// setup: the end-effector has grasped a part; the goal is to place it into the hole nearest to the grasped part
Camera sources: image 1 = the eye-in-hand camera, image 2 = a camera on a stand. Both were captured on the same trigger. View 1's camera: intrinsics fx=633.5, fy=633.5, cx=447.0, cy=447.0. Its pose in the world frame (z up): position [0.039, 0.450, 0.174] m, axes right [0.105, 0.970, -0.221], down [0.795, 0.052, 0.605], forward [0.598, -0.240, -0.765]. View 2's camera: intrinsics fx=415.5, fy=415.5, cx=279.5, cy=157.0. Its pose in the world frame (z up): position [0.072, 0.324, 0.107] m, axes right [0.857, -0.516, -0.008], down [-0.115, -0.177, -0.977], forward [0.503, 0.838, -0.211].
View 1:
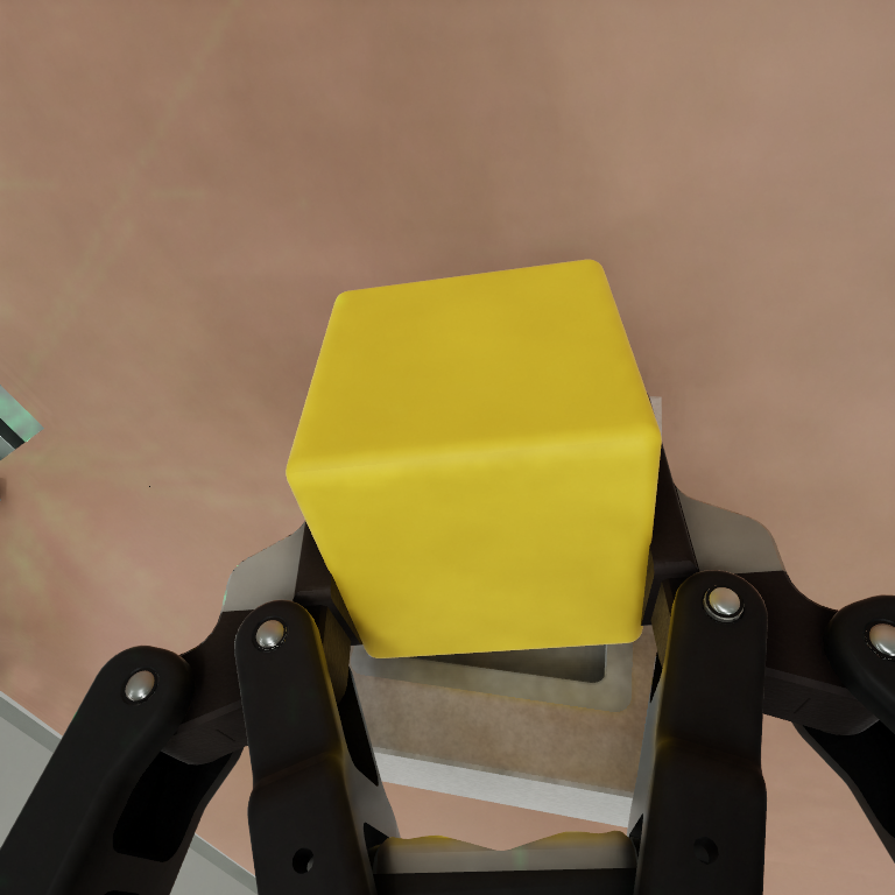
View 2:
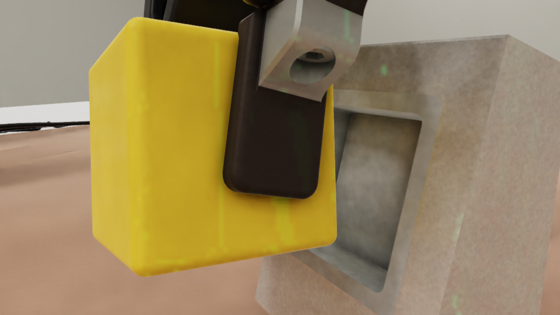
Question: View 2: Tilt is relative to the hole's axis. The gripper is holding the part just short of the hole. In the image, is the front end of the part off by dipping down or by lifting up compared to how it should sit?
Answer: up
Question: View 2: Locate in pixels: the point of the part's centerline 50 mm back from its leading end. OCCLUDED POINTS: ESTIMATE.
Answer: (107, 150)
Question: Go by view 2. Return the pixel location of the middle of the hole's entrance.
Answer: (342, 185)
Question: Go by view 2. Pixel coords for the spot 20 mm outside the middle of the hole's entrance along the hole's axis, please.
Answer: (292, 179)
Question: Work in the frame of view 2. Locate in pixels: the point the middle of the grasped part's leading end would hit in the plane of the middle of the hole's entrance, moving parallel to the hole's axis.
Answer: (343, 158)
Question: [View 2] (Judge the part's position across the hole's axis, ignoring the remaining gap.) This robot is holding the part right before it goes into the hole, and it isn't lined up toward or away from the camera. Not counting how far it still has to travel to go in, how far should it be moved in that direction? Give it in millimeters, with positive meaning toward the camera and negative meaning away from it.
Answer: +1.4 mm
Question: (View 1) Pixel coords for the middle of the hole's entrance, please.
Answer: (501, 563)
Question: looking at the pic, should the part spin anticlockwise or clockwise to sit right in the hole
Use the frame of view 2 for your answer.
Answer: clockwise
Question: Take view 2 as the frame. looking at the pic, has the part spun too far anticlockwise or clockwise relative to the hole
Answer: anticlockwise
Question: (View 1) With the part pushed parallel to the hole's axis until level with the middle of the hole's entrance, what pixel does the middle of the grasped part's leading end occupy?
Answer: (506, 596)
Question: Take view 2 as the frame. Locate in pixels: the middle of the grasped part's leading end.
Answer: (284, 148)
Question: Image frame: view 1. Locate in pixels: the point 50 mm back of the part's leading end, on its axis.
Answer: (464, 347)
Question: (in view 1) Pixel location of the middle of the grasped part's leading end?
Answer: (496, 546)
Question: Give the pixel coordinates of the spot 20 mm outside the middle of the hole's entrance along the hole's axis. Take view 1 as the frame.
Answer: (493, 520)
